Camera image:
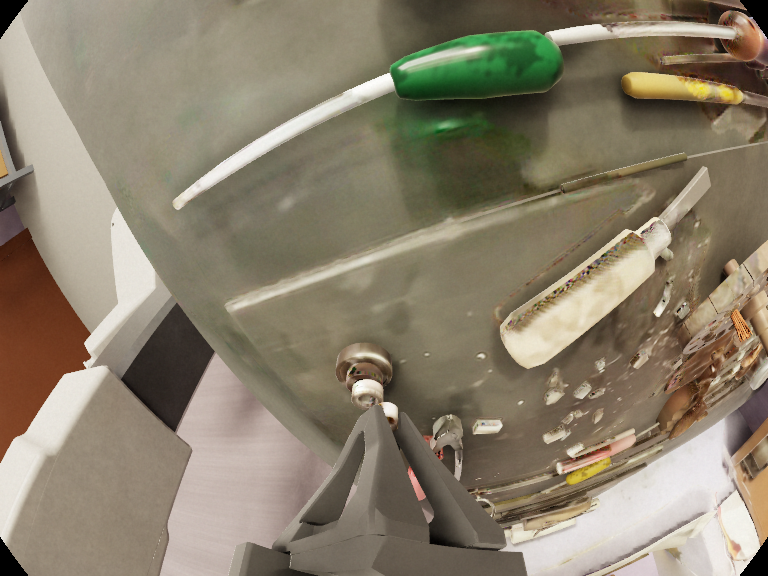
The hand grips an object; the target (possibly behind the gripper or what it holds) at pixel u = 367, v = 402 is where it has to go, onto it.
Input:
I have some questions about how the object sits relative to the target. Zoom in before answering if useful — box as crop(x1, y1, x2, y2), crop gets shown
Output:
crop(330, 360, 440, 470)
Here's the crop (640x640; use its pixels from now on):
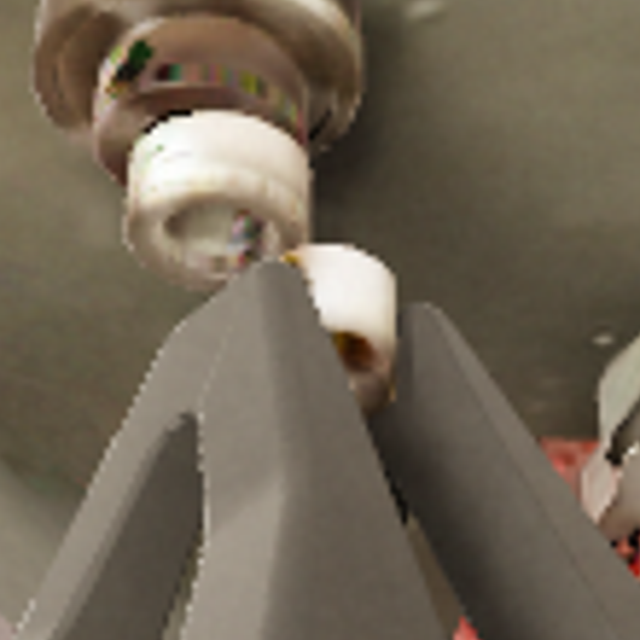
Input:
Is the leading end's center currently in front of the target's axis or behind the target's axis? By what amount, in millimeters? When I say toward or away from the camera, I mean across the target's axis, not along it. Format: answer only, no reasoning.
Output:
in front, 0.6 mm
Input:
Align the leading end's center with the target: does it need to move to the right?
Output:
no
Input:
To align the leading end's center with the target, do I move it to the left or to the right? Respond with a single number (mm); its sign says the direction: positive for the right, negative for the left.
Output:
-9.5
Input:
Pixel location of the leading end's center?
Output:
[328, 280]
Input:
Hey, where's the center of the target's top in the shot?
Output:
[215, 246]
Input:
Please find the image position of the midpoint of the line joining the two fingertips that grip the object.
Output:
[307, 318]
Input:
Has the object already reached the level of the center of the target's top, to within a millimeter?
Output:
no
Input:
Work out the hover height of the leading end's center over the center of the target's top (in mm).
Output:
3.7 mm
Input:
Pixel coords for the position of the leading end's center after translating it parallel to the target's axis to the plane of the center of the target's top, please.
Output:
[328, 245]
